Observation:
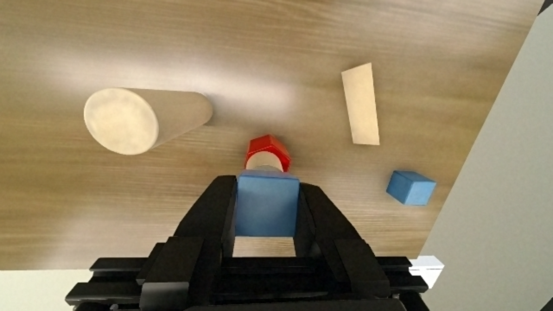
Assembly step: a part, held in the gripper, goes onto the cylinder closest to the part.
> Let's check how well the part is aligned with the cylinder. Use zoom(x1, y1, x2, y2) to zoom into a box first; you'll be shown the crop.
zoom(210, 120, 330, 240)
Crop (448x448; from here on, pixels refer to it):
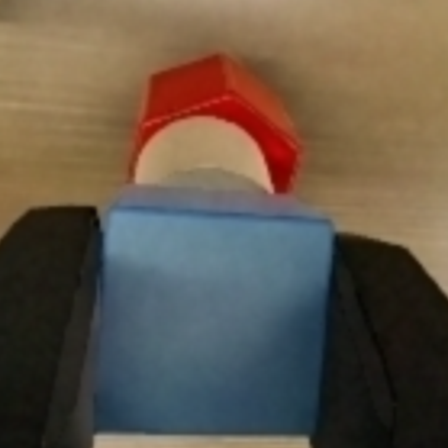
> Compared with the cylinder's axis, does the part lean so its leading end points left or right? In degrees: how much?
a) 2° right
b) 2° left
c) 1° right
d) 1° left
b
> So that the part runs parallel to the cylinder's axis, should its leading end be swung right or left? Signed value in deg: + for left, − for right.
-2
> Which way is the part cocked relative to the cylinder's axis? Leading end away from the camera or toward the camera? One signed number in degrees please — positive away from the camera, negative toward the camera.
19
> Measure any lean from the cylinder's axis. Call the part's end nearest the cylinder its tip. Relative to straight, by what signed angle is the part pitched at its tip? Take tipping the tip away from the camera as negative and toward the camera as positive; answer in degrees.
-19°
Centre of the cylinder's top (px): (206, 240)
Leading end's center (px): (203, 270)
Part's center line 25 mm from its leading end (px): (213, 316)
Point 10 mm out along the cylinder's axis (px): (208, 270)
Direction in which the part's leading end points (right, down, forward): [-0.12, -0.02, 0.99]
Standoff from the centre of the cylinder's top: 10 mm
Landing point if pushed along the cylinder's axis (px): (201, 242)
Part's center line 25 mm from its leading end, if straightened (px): (210, 374)
